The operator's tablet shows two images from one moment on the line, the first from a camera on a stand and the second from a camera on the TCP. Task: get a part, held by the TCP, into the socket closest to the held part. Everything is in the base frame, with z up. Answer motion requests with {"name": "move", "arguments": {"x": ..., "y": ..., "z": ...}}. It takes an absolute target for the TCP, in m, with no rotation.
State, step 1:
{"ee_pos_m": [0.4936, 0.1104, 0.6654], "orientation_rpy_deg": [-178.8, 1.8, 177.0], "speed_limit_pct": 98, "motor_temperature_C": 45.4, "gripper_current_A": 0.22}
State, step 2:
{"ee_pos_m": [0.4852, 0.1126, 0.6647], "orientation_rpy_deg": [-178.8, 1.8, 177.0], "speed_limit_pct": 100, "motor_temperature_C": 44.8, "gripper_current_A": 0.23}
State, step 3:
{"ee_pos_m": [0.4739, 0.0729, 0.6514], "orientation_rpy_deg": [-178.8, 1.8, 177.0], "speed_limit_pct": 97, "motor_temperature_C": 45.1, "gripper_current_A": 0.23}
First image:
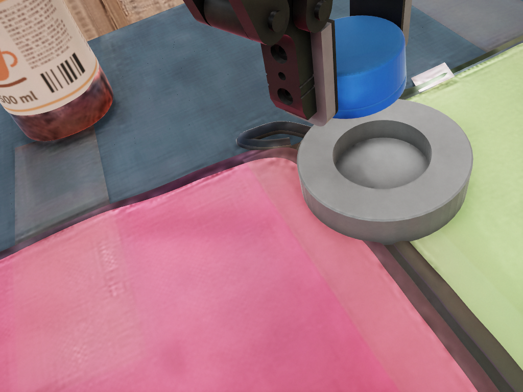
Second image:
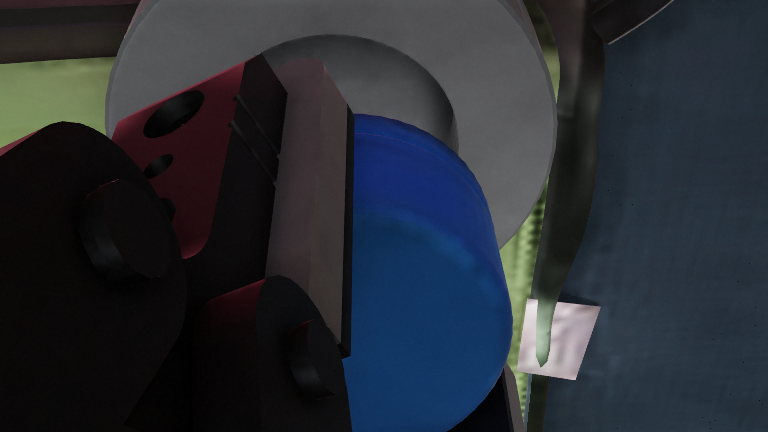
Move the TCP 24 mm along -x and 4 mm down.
{"name": "move", "arguments": {"x": 0.4499, "y": 0.0729, "z": 0.6474}}
